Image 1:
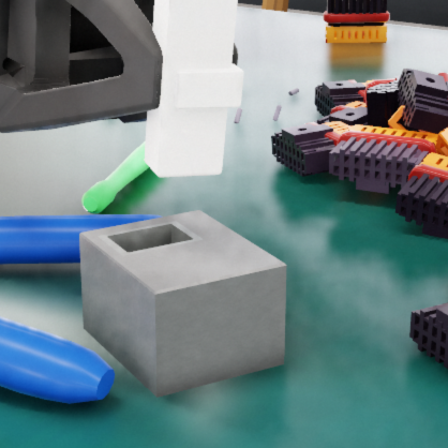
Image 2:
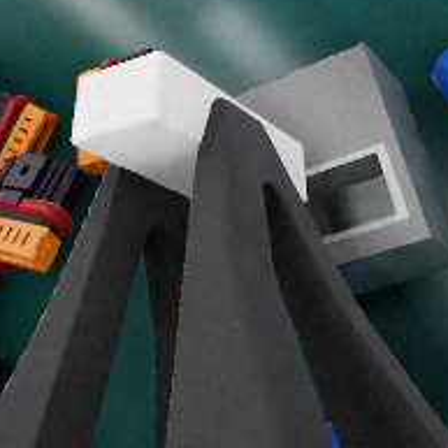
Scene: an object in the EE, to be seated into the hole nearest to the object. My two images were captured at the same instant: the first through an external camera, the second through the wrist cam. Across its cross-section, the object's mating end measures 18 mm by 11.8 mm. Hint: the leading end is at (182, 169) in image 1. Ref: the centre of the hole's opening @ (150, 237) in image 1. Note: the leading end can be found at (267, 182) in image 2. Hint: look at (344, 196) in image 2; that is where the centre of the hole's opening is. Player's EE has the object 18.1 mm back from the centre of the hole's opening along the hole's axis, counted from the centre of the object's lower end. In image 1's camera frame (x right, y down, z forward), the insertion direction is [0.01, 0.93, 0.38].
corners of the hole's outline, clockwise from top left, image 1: (106, 236), (171, 223), (194, 239), (127, 252)
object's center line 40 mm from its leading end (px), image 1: (194, 20)
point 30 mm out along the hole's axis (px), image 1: (147, 129)
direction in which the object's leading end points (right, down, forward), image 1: [-0.08, 0.92, 0.40]
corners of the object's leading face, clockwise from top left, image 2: (230, 162), (304, 145), (309, 204), (231, 219)
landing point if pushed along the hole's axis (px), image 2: (304, 202)
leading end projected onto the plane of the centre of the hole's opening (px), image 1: (183, 233)
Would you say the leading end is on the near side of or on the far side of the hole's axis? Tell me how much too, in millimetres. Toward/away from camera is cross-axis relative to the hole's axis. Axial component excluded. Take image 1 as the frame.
far side, 3.0 mm
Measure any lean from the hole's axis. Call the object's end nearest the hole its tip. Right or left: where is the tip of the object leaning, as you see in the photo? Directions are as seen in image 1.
left
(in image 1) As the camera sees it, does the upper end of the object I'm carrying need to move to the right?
No
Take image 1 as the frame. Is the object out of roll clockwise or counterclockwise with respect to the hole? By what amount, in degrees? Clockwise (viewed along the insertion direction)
clockwise, 8.7°
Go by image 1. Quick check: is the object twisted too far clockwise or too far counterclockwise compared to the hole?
clockwise
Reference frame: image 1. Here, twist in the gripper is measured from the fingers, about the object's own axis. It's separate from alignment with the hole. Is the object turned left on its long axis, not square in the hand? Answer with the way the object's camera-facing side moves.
yes
